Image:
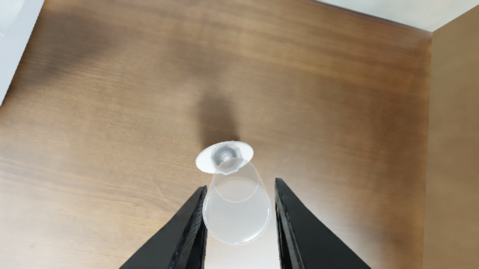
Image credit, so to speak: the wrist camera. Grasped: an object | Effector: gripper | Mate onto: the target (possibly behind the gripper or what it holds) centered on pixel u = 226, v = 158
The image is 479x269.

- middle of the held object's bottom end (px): (236, 180)
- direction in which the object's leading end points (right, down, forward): [-0.03, -0.03, 1.00]
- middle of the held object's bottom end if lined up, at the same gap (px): (227, 158)
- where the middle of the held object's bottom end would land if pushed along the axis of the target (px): (234, 177)

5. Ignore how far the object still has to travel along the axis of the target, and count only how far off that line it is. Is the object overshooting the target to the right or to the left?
right

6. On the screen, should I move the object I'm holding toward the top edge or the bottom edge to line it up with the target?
top

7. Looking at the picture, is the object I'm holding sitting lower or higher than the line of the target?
lower

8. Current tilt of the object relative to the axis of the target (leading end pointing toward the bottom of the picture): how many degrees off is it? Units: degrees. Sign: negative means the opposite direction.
-8

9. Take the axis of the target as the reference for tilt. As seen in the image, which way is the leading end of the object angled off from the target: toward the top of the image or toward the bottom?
top
